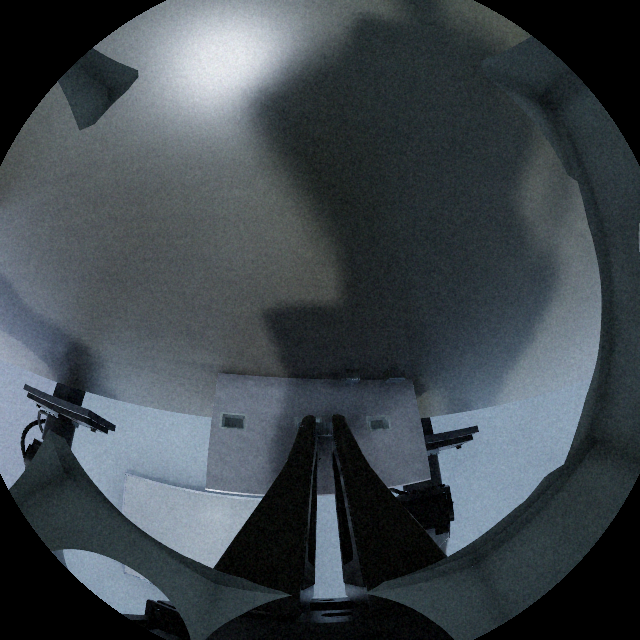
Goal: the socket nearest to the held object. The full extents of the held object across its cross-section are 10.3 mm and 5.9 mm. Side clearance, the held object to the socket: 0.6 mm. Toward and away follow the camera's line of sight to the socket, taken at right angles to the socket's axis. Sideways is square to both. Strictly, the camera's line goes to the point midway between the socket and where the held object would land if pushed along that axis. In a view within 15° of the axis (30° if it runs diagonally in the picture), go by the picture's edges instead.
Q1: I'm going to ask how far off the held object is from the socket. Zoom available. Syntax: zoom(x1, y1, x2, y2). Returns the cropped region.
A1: zoom(260, 370, 360, 470)
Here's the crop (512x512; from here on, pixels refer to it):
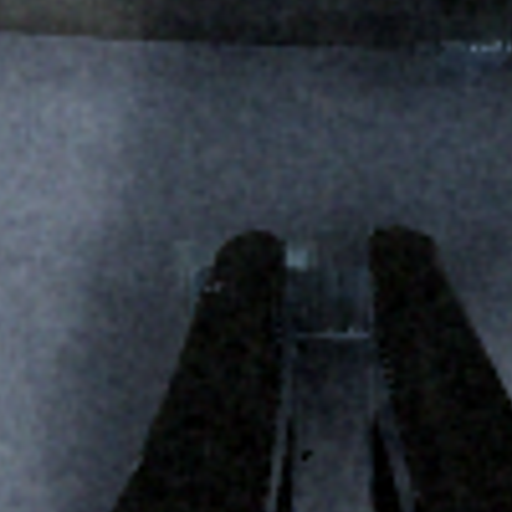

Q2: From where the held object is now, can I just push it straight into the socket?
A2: Not yet. Swing the held object's rear end 16° further from the camera, pivoting on its leading end. Roll it 2° anticlockwise, as seen from its rear end. Shift the held object 7.2 mm to the left and 2.3 mm further from the camera. Then push it straight in.

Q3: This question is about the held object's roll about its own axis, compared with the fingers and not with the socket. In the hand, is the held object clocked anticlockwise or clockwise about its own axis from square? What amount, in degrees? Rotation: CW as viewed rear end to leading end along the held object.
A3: 2° clockwise

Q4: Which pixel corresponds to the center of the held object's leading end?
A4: (325, 305)

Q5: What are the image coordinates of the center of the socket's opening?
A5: (248, 283)

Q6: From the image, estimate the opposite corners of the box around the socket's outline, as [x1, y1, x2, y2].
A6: [190, 248, 307, 317]

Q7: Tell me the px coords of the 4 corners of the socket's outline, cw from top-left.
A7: (190, 248), (304, 249), (307, 317), (191, 316)

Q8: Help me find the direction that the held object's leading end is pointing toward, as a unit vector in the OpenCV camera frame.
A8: [0.00, 0.44, 0.90]

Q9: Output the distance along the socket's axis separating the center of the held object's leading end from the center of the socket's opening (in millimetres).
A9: 15.2

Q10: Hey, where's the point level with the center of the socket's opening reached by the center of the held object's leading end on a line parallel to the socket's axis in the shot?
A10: (297, 339)
